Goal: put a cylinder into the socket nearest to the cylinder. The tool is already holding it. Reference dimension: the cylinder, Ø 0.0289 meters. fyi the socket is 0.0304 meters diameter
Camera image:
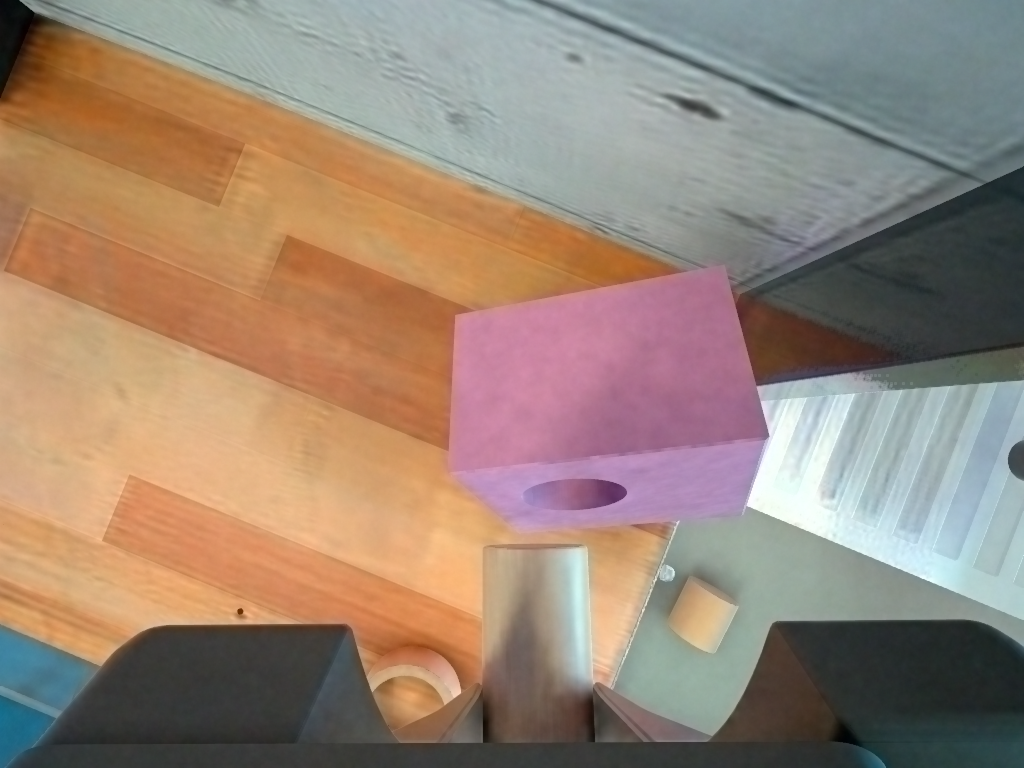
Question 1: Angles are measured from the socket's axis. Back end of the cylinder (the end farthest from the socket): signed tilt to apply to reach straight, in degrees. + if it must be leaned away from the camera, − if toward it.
-14°
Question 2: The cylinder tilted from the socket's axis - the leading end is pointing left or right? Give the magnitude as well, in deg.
right, 1 degree
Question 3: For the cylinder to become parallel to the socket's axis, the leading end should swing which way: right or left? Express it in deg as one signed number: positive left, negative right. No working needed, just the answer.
1
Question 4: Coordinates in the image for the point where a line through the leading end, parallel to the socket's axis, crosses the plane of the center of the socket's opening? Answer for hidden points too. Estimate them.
(533, 496)
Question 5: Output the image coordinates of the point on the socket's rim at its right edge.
(626, 493)
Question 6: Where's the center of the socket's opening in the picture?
(573, 495)
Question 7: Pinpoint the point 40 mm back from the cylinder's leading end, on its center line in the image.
(537, 706)
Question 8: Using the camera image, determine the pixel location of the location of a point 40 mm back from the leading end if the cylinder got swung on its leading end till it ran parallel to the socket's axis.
(540, 714)
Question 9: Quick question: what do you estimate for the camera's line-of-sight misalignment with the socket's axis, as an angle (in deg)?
73 degrees
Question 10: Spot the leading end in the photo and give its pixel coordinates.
(534, 545)
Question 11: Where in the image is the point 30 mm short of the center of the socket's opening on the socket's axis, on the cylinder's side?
(581, 607)
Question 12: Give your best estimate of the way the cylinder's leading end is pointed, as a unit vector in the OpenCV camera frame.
[-0.01, -0.97, 0.25]
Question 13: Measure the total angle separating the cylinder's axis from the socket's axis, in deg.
14 degrees
